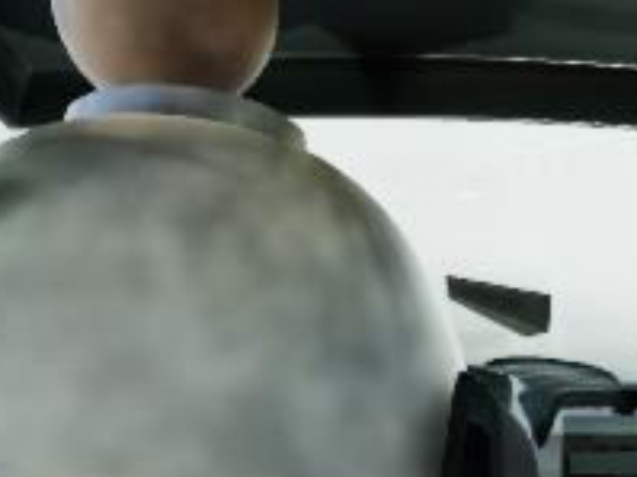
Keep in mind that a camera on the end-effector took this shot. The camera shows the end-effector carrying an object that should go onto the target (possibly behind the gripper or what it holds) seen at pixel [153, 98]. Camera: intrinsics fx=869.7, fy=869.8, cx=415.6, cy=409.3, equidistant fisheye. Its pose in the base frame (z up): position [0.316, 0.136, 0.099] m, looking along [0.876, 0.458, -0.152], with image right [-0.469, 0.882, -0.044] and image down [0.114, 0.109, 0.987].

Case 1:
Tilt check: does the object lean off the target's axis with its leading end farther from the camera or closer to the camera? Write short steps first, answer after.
If it were straight, the object would be seen about 64° from end-on
It's seen about 70° from end-on
Its rear end leans 70 - 64 = 6° farther from the camera, so its leading end points closer to the camera
=> Closer
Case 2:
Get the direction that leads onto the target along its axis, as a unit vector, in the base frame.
[0.00, 0.00, -1.00]
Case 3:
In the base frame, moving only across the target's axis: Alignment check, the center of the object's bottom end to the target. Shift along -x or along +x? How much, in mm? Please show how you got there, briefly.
Move right ≈ -7.2 mm, along [-0.15, 0.99, 0.00]
Move farther from the camera ≈ 6.9 mm, along [0.99, 0.15, 0.00]
x: -7.2 × -0.15 + 6.9 × 0.99 = 7.9 mm
=> 7.9 mm +x
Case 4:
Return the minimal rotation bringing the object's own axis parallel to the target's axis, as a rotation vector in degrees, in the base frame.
[1, -6, 0]
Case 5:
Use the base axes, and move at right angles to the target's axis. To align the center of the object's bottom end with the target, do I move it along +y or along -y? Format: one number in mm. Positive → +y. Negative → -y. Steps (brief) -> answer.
Move right ≈ -7.2 mm, along [-0.15, 0.99, 0.00]
Move farther from the camera ≈ 6.9 mm, along [0.99, 0.15, 0.00]
y: -7.2 × 0.99 + 6.9 × 0.15 = -6.1 mm
=> -6.1
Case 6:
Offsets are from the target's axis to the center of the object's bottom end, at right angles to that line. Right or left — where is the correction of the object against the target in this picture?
Left
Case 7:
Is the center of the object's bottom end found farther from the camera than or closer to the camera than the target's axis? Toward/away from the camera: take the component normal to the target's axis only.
Closer
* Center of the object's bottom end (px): (185, 133)
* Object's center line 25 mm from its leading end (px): (167, 264)
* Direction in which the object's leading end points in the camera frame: [0.08, -1.00, 0.05]
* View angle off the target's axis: 62°
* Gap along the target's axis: 10.0 mm
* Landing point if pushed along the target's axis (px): (193, 86)
